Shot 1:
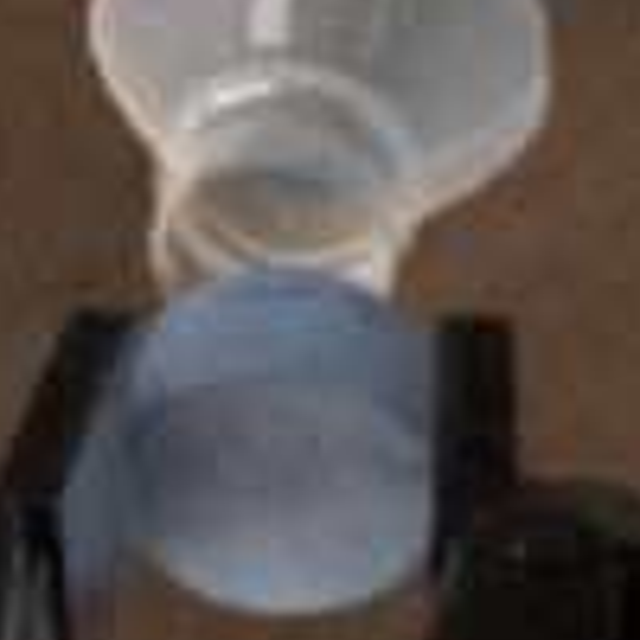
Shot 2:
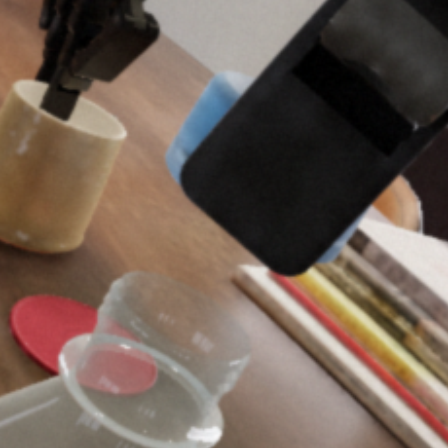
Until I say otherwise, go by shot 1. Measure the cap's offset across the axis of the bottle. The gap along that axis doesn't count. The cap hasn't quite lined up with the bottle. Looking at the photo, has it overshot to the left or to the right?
It has overshot to the right.
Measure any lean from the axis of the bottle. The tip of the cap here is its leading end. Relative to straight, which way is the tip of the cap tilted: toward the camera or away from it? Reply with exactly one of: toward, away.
away
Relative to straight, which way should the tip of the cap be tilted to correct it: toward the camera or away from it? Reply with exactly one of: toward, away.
toward
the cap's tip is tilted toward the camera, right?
no
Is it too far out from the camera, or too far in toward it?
Too far in toward the camera, 1 mm.
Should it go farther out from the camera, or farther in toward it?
Farther out from the camera, 1 mm.
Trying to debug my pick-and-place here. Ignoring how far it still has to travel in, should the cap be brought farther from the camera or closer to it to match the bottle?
Farther
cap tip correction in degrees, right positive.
2
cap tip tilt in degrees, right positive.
-2
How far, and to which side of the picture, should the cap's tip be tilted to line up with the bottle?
2° to the right
